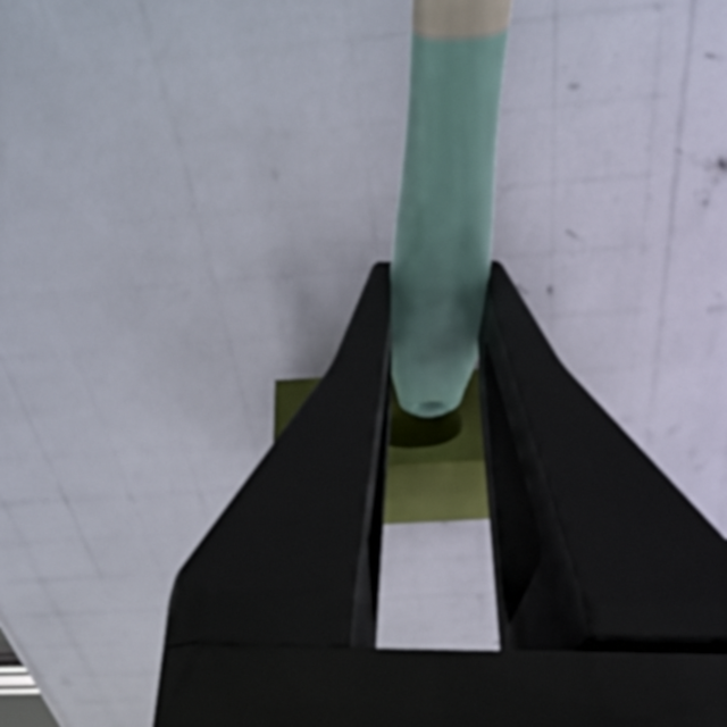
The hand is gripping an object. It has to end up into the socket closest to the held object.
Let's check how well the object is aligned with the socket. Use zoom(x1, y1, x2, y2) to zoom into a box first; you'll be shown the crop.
zoom(250, 230, 530, 510)
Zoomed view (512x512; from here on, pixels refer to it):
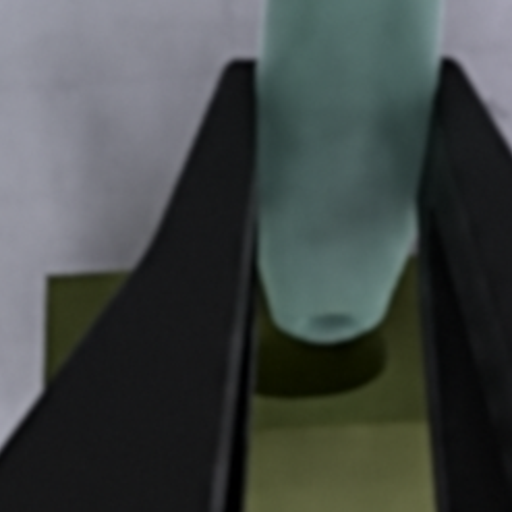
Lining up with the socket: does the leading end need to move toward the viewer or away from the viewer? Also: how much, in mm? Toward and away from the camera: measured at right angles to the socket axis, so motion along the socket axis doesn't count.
toward, 2.2 mm
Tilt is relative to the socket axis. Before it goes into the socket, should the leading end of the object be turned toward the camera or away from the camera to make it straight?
toward
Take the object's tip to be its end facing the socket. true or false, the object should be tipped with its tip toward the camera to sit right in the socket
true
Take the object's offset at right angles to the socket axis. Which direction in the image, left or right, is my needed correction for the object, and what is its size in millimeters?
Left, 2.9 mm
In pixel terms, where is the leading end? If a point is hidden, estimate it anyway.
(325, 331)
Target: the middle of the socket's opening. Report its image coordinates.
(302, 356)
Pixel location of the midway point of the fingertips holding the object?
(339, 97)
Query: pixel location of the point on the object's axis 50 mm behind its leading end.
(343, 121)
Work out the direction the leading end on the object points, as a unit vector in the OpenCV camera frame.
[0.04, 0.48, 0.88]
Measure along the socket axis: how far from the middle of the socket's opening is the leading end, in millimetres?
3.6 mm
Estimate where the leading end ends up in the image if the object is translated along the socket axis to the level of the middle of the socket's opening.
(325, 343)
